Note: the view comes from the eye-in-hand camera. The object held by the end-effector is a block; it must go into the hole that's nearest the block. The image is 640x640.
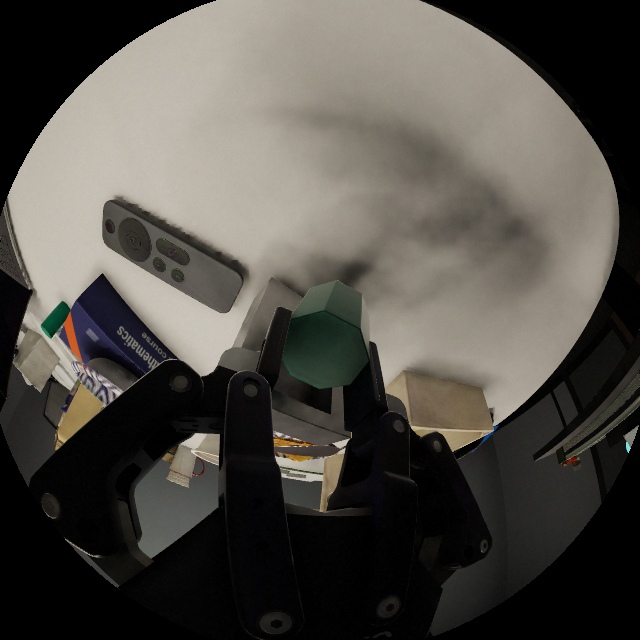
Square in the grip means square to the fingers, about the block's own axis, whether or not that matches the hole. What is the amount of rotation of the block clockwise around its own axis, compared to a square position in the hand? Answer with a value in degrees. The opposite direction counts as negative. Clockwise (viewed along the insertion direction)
13
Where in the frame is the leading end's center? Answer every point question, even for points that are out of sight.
(313, 357)
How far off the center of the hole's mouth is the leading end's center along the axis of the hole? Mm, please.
12.8 mm
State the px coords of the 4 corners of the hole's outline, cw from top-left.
(287, 330), (334, 358), (330, 414), (272, 389)
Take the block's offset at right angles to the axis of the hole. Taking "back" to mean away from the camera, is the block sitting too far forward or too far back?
too far forward
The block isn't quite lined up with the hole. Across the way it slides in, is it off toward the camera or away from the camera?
toward
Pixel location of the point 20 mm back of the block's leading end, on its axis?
(330, 329)
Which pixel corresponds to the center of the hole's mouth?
(308, 371)
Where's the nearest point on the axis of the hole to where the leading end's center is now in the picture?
(322, 362)
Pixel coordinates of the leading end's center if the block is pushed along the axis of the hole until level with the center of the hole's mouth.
(299, 367)
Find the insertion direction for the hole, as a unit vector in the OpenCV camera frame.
[-0.64, 0.53, 0.56]
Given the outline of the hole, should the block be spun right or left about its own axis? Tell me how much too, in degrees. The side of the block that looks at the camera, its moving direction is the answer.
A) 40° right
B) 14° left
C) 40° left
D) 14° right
D
